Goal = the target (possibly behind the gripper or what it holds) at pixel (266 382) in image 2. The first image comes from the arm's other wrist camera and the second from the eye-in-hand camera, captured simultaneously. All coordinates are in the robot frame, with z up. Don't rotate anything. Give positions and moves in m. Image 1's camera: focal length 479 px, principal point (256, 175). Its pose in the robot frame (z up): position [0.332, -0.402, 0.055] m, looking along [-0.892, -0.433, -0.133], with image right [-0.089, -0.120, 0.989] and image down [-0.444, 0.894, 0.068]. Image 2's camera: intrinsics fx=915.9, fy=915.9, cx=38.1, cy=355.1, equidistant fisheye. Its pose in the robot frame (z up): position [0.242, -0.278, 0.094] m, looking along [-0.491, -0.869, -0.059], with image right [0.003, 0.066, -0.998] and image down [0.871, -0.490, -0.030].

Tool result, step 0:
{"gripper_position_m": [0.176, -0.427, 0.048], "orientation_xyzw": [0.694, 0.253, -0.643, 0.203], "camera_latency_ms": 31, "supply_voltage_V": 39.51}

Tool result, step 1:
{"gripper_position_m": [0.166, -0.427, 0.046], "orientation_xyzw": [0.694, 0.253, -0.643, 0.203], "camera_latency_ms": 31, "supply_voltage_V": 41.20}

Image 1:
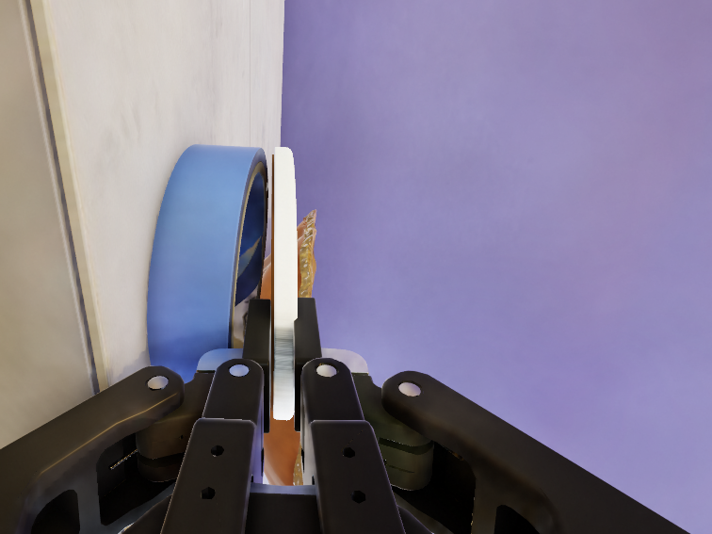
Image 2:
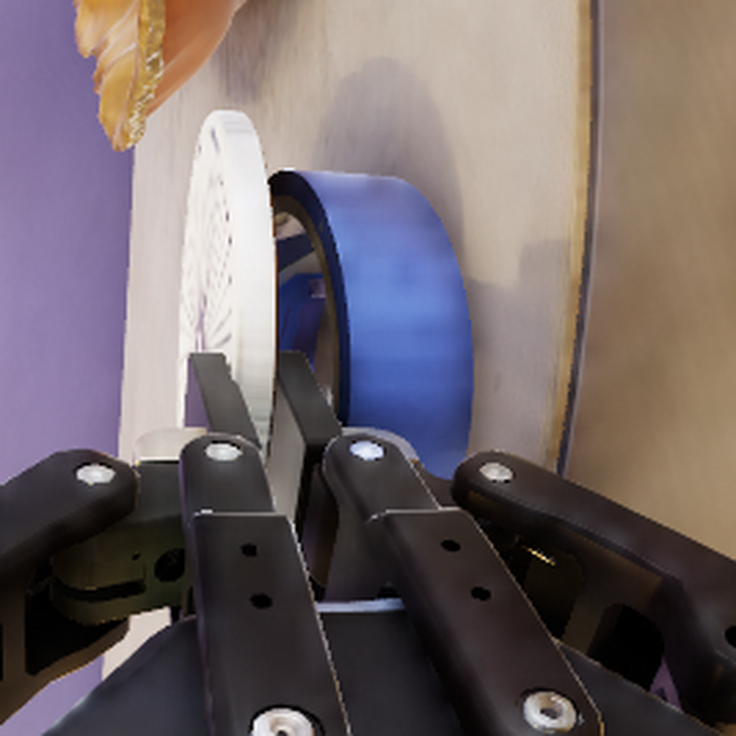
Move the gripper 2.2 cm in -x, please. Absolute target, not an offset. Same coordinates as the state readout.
[0.144, -0.427, 0.046]
